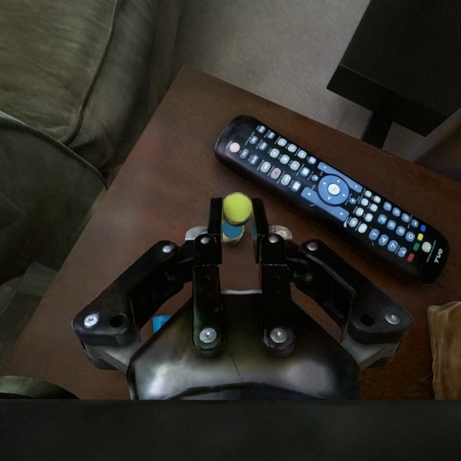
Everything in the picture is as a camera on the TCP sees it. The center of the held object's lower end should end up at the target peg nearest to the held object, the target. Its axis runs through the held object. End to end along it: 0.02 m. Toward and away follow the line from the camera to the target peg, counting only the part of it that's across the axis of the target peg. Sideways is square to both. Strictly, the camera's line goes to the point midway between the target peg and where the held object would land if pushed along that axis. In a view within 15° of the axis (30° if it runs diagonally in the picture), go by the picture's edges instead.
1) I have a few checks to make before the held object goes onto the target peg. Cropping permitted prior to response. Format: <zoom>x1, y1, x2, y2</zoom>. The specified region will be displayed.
<zoom>200, 180, 300, 280</zoom>
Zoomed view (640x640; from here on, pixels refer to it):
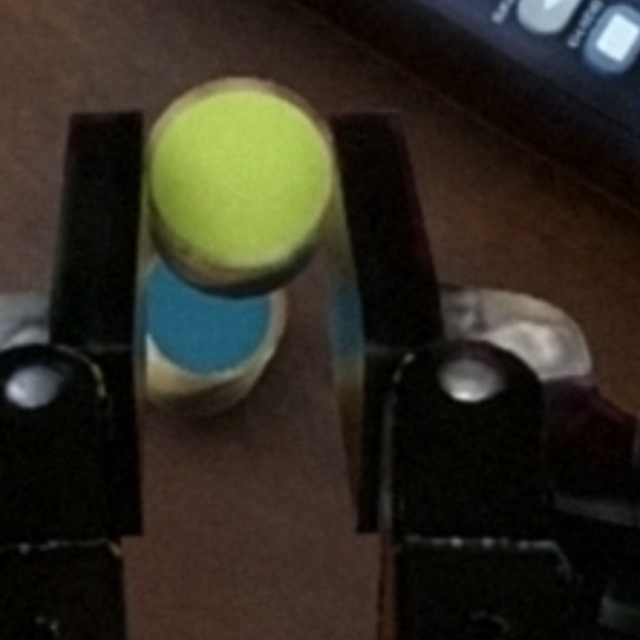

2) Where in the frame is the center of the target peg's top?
(212, 300)

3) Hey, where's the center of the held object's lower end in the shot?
(236, 212)

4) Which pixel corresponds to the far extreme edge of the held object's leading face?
(271, 130)

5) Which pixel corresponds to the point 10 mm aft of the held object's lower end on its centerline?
(238, 191)

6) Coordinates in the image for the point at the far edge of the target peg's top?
(241, 235)

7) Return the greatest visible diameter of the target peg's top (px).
153

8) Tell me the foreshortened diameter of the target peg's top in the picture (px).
142

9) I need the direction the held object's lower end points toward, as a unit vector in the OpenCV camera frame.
[0.00, 0.15, 0.99]

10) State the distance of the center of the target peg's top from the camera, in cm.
25.0 cm

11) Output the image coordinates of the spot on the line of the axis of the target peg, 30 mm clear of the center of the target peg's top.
(253, 210)

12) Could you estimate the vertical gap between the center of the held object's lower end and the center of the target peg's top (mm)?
35

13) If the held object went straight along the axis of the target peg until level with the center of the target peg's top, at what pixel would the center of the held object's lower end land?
(191, 317)

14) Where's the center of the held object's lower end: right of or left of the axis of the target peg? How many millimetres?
1 mm left

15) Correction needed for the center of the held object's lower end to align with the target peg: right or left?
right

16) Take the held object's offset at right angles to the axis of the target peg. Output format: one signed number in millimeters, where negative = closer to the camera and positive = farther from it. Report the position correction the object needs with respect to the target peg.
3

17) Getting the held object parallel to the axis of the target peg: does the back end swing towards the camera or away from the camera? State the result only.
away

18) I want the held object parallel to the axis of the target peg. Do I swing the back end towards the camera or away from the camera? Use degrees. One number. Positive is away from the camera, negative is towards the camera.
12

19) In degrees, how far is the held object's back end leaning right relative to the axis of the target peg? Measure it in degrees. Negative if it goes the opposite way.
-3

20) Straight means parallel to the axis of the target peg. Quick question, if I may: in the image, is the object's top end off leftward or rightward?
It is off 3° leftward.
